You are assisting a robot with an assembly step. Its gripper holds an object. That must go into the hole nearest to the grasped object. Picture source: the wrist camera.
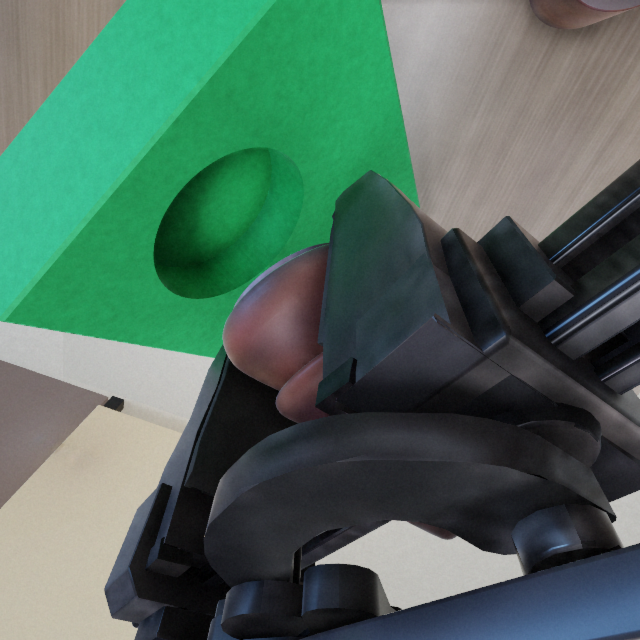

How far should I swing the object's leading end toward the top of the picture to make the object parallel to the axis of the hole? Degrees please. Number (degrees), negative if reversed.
-11
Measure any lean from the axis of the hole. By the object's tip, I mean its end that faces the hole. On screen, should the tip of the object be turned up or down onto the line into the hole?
down
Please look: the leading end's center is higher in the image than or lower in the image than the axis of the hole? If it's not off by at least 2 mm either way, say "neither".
neither
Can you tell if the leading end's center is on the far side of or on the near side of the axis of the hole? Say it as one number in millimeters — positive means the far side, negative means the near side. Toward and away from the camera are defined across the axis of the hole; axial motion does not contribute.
+2.8
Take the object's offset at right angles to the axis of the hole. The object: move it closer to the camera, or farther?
Closer
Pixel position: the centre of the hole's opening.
(236, 231)
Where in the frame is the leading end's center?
(292, 289)
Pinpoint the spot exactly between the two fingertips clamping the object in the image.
(322, 298)
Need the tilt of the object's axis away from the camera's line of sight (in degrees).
67
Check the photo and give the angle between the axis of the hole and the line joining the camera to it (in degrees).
53
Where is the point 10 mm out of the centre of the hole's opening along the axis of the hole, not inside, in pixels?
(266, 260)
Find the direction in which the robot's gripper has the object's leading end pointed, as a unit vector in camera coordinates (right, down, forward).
[-0.53, -0.79, 0.30]
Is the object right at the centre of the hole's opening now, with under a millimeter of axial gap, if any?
No
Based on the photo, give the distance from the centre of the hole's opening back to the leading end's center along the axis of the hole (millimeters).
17.2
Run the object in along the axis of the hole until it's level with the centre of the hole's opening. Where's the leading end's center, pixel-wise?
(241, 238)
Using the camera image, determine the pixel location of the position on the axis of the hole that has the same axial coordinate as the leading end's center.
(289, 283)
